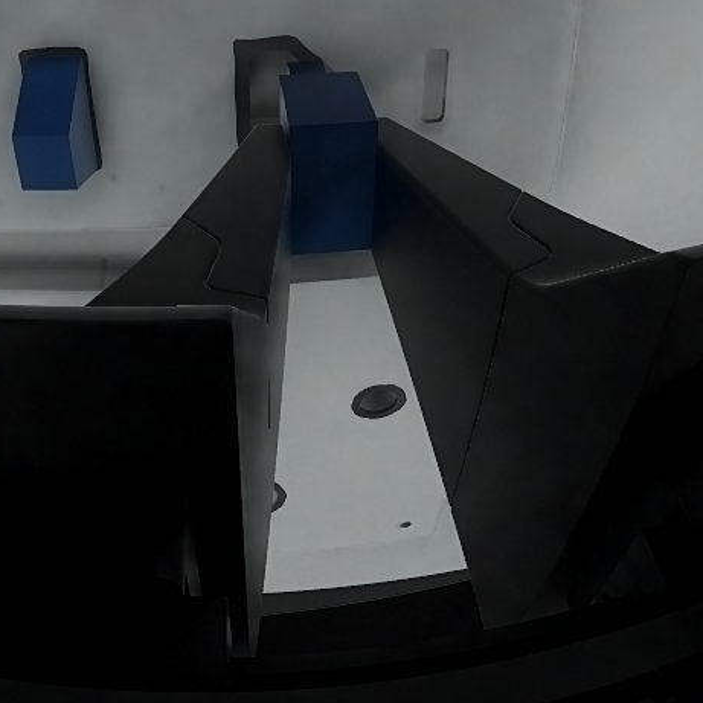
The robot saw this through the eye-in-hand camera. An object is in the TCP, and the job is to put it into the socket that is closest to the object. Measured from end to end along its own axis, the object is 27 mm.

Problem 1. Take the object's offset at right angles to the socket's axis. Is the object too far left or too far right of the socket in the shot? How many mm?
Right, 5.0 mm
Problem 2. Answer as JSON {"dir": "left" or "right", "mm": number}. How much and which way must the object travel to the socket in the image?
{"dir": "left", "mm": 5.0}
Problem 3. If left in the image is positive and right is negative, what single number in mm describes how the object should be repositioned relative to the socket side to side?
+5.0 mm
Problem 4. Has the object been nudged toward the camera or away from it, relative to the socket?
Away from it
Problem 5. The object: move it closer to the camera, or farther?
Closer
